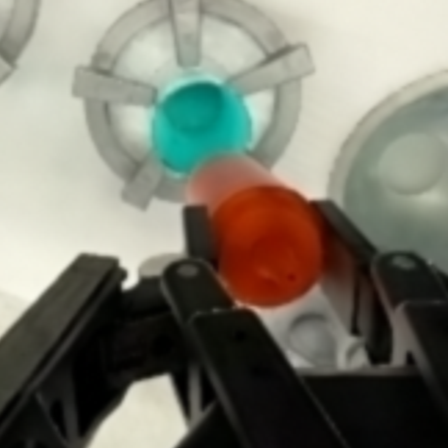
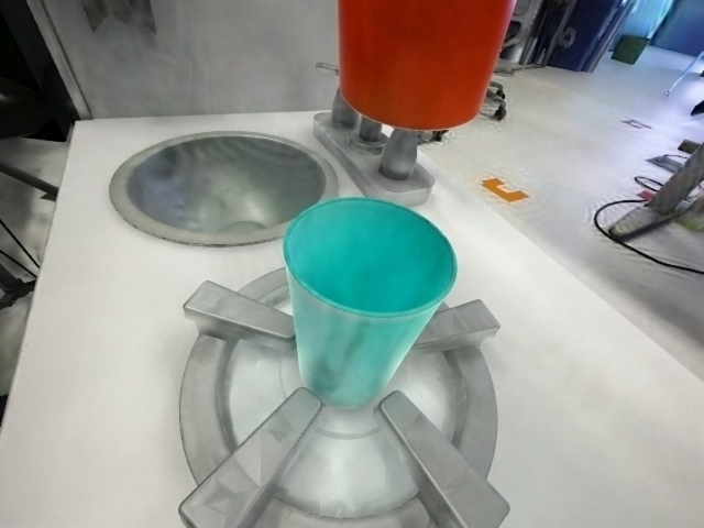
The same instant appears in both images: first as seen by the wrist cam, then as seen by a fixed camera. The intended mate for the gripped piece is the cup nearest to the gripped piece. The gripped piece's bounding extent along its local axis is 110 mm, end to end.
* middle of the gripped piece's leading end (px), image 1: [227, 190]
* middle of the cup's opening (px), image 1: [201, 131]
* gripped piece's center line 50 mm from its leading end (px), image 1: [241, 226]
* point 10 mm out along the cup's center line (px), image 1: [203, 136]
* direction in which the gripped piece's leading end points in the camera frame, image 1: [0.07, -0.17, 0.98]
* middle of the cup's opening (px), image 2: [371, 245]
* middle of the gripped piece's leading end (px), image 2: [408, 97]
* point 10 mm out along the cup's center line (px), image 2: [378, 216]
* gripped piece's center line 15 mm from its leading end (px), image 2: [423, 25]
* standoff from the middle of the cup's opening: 33.2 mm
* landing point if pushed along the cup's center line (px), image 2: [383, 207]
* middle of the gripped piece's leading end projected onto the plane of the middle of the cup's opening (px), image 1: [218, 165]
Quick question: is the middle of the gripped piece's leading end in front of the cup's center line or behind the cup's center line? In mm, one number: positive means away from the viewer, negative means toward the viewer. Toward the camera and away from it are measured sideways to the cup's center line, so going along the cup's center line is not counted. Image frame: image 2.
+19.6
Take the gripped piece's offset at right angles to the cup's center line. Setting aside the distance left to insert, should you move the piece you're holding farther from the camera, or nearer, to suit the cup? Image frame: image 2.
Nearer
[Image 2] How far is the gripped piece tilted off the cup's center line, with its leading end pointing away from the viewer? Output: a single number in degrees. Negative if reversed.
+7
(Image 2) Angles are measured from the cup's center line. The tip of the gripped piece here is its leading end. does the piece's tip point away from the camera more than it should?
yes
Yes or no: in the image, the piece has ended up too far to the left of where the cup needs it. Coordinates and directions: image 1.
No
